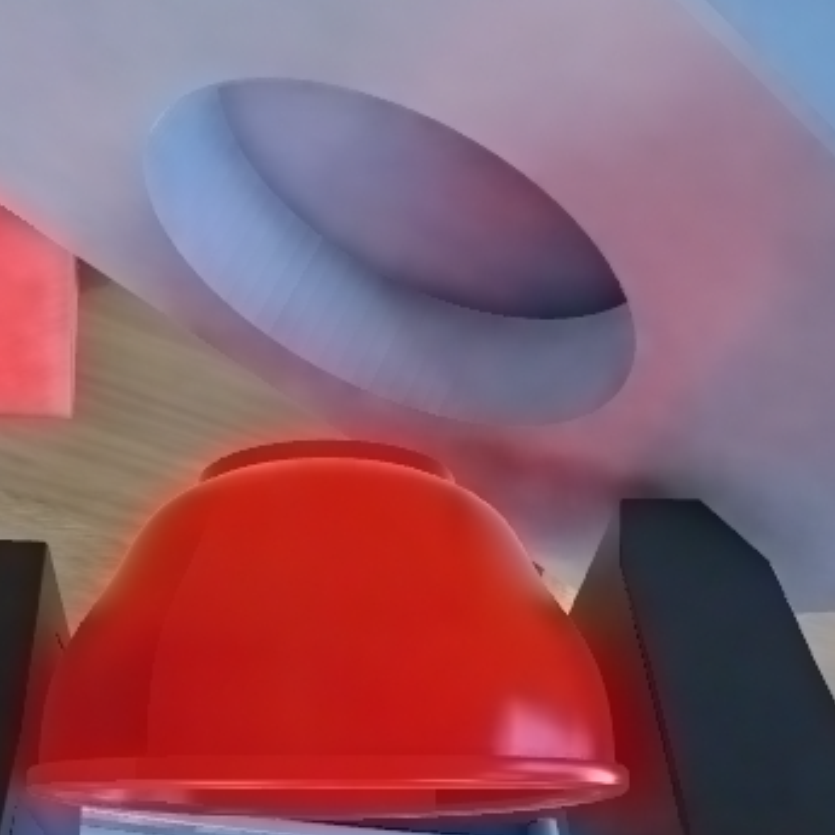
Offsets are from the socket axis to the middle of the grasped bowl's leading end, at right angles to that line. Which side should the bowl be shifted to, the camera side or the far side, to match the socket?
The camera side, 19.2 mm.
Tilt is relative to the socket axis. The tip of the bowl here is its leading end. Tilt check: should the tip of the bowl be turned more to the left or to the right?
right
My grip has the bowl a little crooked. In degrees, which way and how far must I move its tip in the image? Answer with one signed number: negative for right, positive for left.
-25.2°
